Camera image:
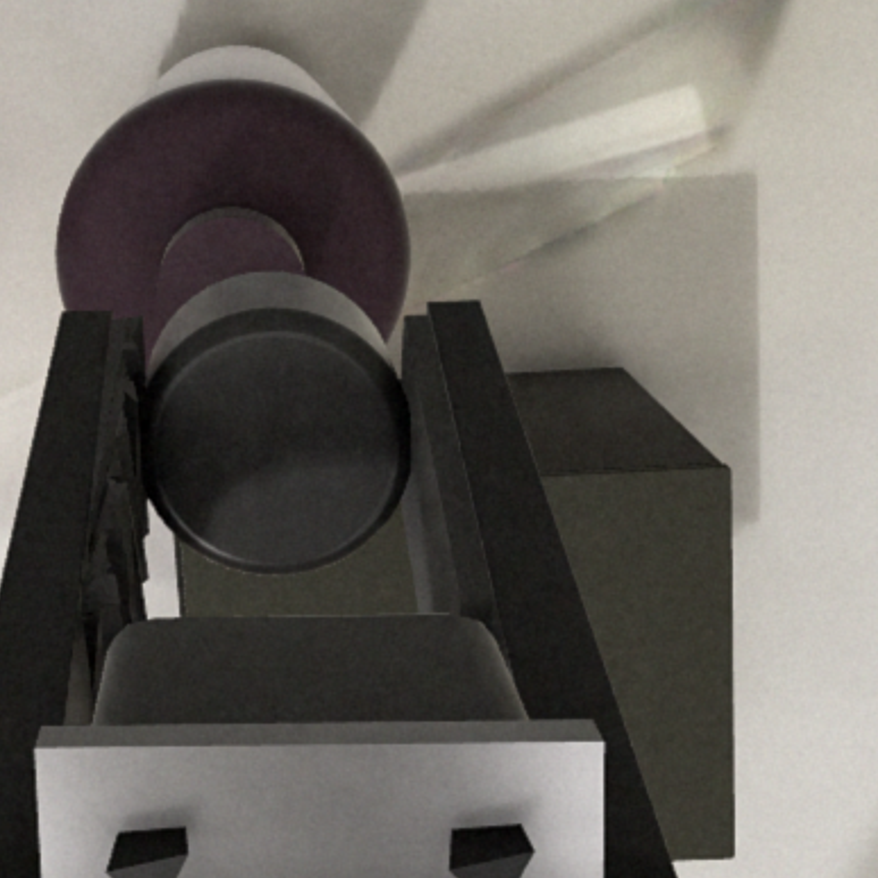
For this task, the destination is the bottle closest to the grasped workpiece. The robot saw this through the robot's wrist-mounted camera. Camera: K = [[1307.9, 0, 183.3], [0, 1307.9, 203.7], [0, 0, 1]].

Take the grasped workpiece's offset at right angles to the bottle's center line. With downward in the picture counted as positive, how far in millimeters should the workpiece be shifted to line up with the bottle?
-3 mm

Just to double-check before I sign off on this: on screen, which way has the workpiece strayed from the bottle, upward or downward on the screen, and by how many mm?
Downward, 3 mm

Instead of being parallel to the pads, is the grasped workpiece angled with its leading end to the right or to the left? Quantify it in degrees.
0°
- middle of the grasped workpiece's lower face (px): (269, 391)
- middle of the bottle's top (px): (231, 291)
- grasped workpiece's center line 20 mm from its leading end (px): (273, 441)
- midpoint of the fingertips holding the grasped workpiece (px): (270, 398)
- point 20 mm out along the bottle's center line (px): (230, 319)
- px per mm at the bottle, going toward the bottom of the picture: 5.7
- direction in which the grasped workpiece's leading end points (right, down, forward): [0.04, -0.16, 0.99]
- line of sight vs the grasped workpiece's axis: 17°
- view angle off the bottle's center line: 13°

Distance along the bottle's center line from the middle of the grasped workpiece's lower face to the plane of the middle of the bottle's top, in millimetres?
Hard to tell when looking along the axis: probably 32 to 55 mm. A side view would help.
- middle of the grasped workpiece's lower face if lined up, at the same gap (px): (229, 366)
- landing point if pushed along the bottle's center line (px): (263, 311)
